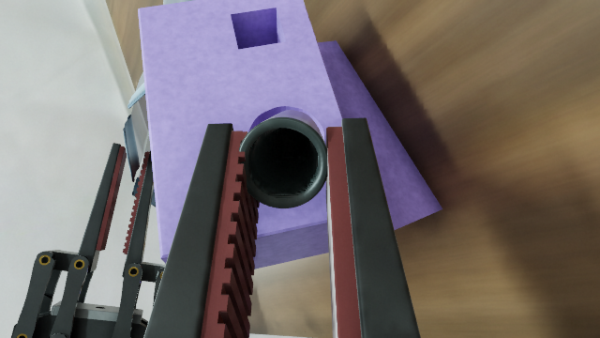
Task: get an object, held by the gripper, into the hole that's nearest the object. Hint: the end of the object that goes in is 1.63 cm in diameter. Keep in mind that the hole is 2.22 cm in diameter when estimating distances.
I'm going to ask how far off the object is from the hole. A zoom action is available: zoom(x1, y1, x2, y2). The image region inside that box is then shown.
zoom(120, 0, 420, 300)
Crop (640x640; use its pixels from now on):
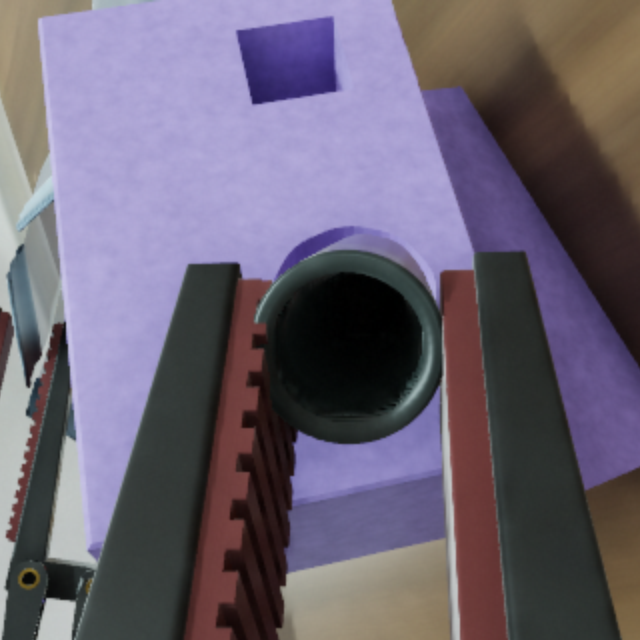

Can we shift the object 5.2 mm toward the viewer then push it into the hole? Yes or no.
No. That move goes the wrong way. Tilt the object's back end 2.9 deg to the right and 38.4 deg away from the viewer, pivoting on its leading end. Shift the object 5.2 mm away from the viewer. Then guide it straight in.

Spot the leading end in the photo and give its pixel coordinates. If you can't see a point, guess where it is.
(366, 294)

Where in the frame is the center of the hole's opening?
(354, 294)

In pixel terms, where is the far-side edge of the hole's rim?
(354, 226)

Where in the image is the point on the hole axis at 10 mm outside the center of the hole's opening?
(354, 252)

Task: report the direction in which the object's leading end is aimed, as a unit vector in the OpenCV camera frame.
[0.03, -0.19, 0.98]

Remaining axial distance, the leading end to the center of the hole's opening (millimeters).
8.4 mm

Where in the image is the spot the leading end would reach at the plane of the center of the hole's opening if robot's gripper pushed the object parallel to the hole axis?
(366, 328)
